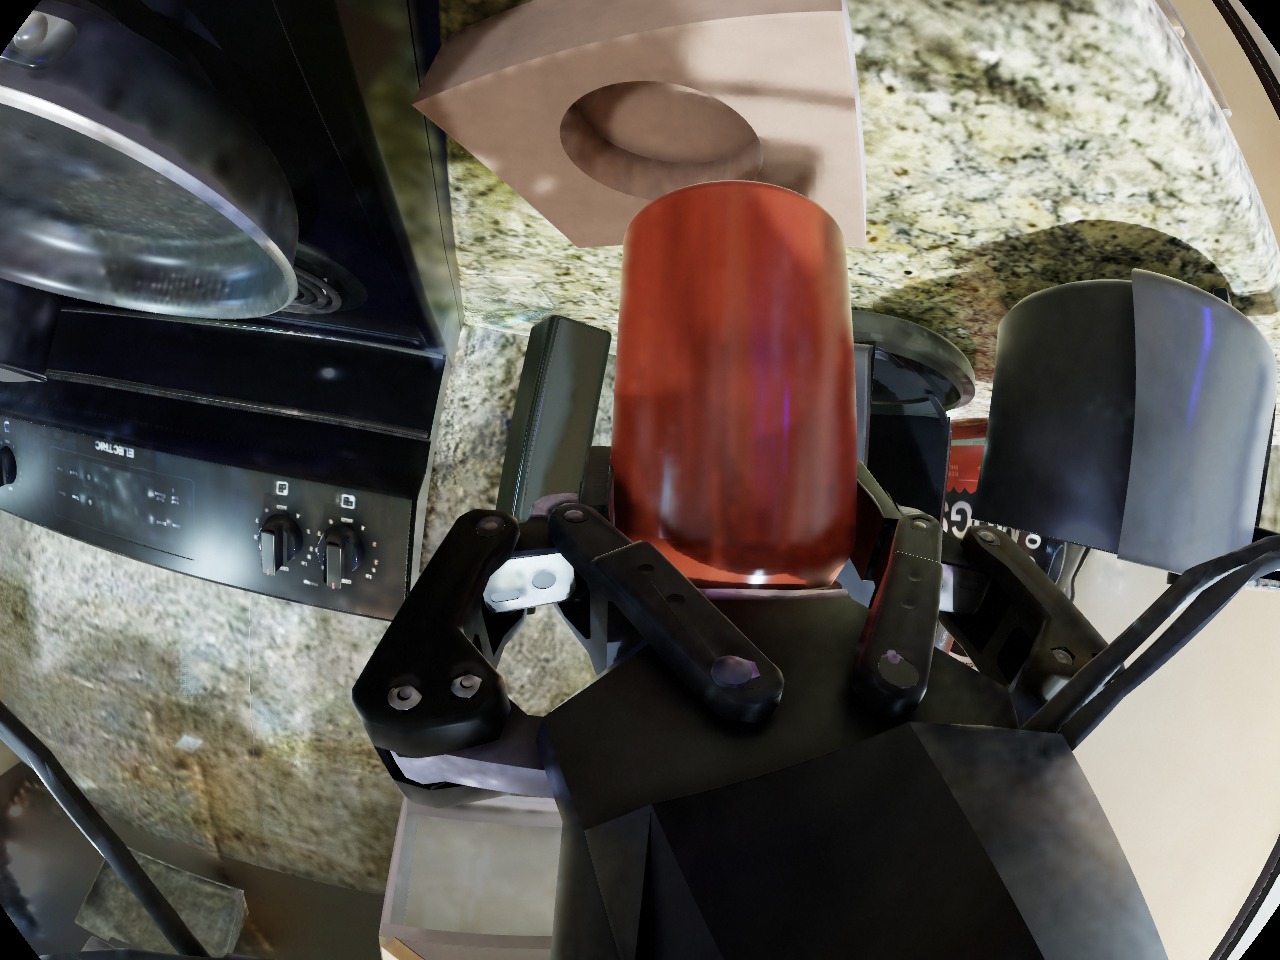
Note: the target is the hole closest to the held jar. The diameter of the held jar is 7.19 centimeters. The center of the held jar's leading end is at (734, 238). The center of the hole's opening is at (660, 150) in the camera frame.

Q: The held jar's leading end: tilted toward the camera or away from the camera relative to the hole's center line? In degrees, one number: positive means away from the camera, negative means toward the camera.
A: 3
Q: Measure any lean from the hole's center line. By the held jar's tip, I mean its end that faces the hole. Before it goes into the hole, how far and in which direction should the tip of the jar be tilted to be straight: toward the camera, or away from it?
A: 3° toward the camera
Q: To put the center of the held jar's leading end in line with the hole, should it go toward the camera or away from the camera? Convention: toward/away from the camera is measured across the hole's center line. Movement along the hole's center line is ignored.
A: away
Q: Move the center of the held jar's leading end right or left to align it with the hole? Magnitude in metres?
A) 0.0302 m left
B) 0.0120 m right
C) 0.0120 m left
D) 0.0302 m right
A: A
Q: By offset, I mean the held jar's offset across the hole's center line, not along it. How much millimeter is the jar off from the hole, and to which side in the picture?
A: 30.2 mm to the right
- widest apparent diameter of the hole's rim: 205 px
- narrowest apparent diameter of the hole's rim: 118 px
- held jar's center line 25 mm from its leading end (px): (735, 306)
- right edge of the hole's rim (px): (760, 168)
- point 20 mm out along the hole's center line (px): (651, 192)
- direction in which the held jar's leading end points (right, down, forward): [0.04, -1.00, 0.08]
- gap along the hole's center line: 0.0367 m
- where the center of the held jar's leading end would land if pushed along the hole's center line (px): (744, 154)
